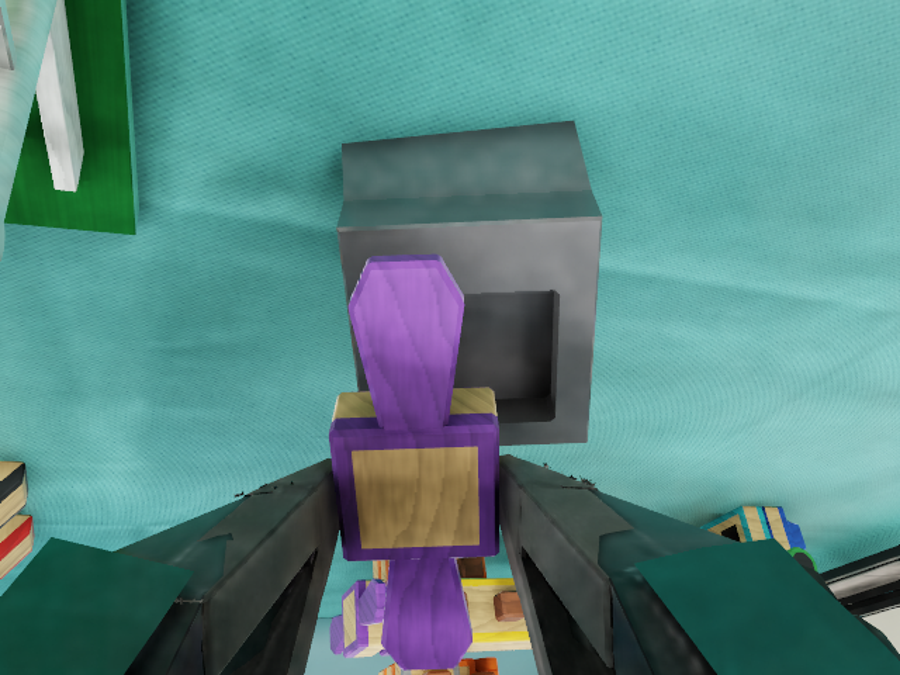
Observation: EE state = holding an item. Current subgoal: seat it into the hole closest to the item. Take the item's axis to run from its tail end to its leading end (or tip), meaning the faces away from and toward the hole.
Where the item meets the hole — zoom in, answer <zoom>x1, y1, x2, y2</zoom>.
<zoom>200, 200, 610, 610</zoom>
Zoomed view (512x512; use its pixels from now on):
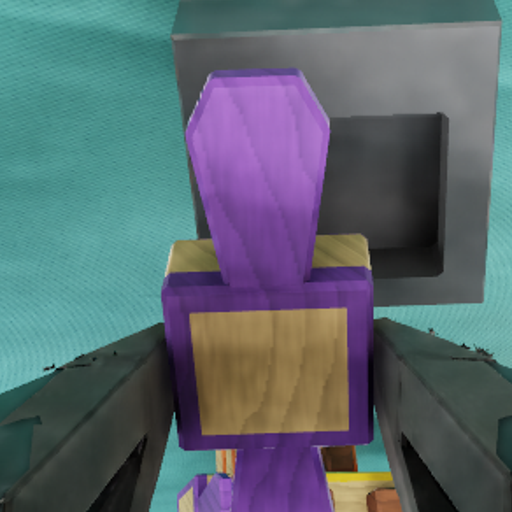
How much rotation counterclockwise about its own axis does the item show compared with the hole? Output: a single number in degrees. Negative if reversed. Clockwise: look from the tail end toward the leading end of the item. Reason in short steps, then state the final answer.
Across its leading end, its midline runs from (180, 318) to (367, 311)
Matched to the hole, that would run from (180, 319) to (367, 310)
So it's rolled about 1° clockwise
Final answer: -1
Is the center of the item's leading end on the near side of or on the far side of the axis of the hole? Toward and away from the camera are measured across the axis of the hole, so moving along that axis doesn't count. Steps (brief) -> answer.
Leading end at (273, 314), hole at (347, 202)
Gap along the axis ≈ 18.1 mm
Pushed straight in, it lands at (276, 249)
Its miss has a component of 46.3 px to the far side
Scale that way ≈ 4.49 px/mm
Offset = 46.3 / 4.49 = 10.3 mm
Final answer: Far side
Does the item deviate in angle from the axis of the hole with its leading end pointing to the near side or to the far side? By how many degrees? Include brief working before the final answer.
Leading end at (273, 314)
10 mm back along its center line: (272, 350)
If it were straight, that would be at (272, 356)
The difference has a component of 5.0 px to the near side
At about 4.67 px/mm, that's 5.0 / 4.67 = 1.1 mm
Its tail end leans asin(1.1 / 10) = 6° that way, so its leading end points to the far side
Final answer: 6° to the far side
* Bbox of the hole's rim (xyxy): [241, 112, 449, 283]
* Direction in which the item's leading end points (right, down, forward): [-0.02, -0.44, 0.90]
